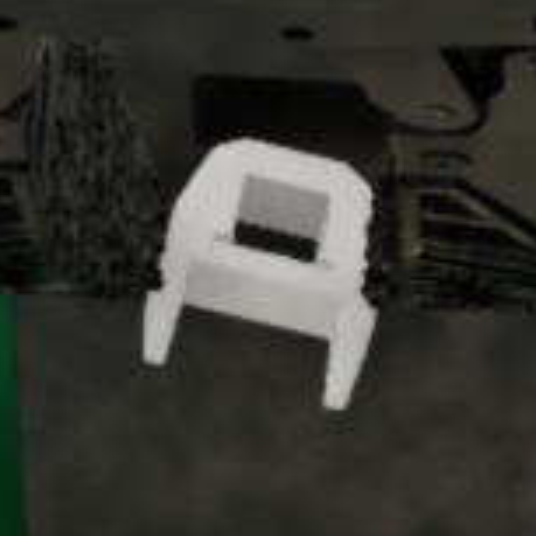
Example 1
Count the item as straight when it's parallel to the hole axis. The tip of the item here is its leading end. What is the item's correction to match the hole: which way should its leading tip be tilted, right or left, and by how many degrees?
Right, 1.7 degrees

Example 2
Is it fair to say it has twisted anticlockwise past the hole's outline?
No

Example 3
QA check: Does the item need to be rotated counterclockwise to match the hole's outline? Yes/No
Yes

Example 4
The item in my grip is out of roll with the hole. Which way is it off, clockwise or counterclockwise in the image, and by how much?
Clockwise, by 14.7°.

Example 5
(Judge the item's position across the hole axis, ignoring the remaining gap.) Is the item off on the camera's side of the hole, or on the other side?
the other side

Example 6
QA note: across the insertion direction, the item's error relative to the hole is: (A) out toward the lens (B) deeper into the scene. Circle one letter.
B

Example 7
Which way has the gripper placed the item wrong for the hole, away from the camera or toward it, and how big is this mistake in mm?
Away from the camera, 4.0 mm.

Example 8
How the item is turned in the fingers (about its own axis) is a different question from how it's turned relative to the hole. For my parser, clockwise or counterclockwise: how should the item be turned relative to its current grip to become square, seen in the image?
counterclockwise

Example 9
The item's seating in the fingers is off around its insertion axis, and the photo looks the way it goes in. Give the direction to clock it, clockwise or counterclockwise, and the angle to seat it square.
counterclockwise, 13.6°

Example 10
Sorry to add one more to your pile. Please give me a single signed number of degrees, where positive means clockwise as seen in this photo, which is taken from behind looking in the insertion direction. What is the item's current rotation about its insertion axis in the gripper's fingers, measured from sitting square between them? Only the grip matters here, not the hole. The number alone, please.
13.6

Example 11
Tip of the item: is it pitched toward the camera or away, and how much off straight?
Toward, 7.0°

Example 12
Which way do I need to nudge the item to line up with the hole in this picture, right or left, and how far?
Right, 0.8 mm

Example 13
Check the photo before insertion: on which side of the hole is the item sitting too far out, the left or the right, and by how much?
The left, 0.8 mm
